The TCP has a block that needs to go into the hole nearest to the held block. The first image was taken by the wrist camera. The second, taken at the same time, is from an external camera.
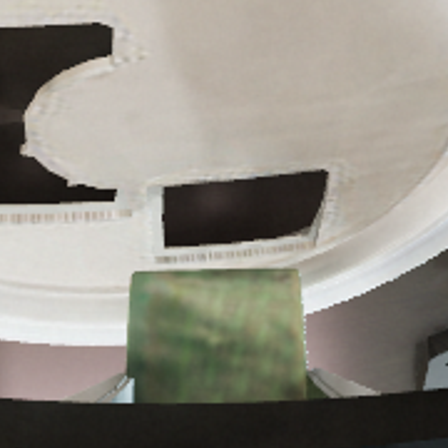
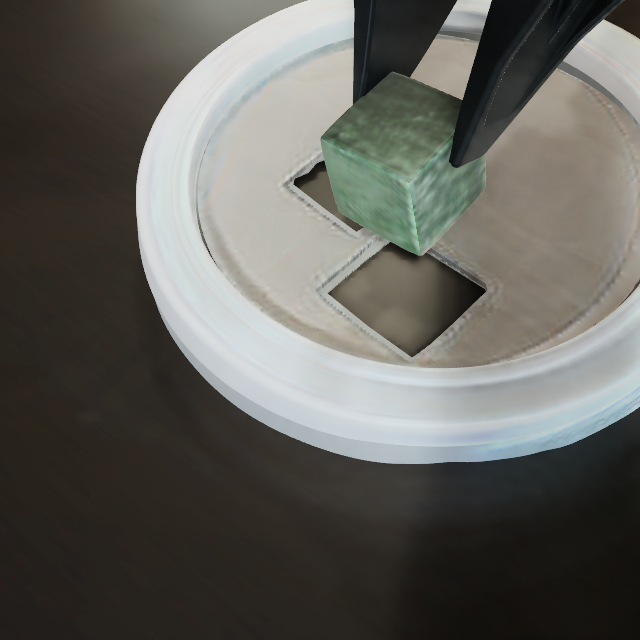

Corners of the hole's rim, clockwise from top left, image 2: [313, 292], [392, 222], [491, 286], [412, 364]
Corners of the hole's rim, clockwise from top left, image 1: [146, 186], [332, 167], [318, 247], [156, 265]
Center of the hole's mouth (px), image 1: [239, 220]
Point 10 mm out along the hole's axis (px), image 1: [245, 262]
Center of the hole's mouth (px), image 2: [401, 289]
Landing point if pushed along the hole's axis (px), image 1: [204, 196]
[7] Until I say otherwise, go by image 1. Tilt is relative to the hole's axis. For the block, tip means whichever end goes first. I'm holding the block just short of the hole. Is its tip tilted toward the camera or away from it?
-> Toward the camera.
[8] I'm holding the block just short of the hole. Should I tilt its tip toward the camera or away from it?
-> Away from the camera.
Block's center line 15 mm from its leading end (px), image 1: [218, 369]
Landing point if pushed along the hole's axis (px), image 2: [409, 252]
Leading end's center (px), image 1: [217, 294]
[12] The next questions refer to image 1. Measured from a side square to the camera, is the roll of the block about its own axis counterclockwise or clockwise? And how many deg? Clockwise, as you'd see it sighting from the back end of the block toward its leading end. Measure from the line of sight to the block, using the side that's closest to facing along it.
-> 1° counterclockwise
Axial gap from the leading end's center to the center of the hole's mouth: 22 mm
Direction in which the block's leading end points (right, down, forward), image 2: [0.19, 0.56, 0.81]
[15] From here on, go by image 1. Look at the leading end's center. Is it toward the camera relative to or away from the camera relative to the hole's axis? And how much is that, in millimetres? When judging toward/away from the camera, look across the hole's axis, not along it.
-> 12 mm toward
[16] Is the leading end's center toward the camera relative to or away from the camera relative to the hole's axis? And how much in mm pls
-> 12 mm toward
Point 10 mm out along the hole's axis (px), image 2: [402, 268]
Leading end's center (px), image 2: [411, 201]
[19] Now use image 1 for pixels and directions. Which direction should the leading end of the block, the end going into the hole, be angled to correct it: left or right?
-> left
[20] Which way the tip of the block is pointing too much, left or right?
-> It points too much to the right.
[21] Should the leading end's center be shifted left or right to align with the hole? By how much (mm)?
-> 6 mm right
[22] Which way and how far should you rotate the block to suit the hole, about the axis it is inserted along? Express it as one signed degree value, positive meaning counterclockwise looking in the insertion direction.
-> -2°
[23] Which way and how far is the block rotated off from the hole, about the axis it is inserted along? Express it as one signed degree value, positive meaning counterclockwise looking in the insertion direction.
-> +2°
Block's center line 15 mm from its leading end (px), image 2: [405, 162]
